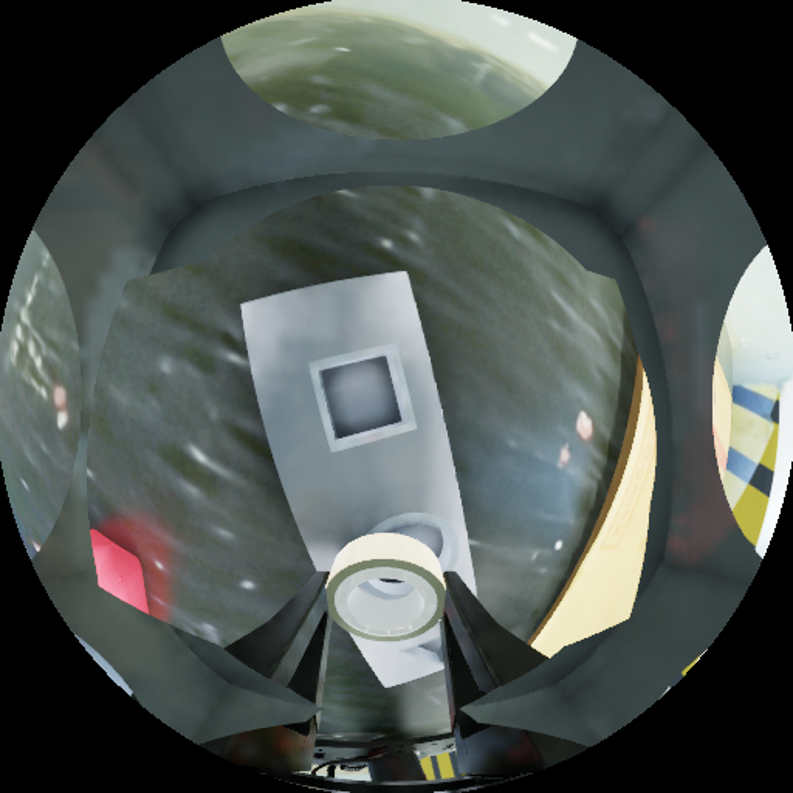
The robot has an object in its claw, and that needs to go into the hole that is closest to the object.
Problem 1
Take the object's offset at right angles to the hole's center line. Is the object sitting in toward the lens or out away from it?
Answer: in
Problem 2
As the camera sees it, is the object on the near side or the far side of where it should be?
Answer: the near side
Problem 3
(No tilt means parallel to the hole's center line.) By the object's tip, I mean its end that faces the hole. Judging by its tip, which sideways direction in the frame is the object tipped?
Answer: Right
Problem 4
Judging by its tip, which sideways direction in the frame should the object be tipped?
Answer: Left
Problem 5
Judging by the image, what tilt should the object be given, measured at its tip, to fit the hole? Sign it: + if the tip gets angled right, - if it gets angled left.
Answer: -12.6°
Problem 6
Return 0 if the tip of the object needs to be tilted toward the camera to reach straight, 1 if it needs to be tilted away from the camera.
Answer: 0
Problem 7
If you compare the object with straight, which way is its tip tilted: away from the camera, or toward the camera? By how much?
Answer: Away from the camera, 4.7 degrees
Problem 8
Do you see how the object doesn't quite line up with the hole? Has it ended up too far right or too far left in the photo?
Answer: It's ended up too far left.
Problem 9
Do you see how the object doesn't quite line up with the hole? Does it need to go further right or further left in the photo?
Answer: It needs to go further right.
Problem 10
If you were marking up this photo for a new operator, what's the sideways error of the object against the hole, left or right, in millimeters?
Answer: Left, 12 mm
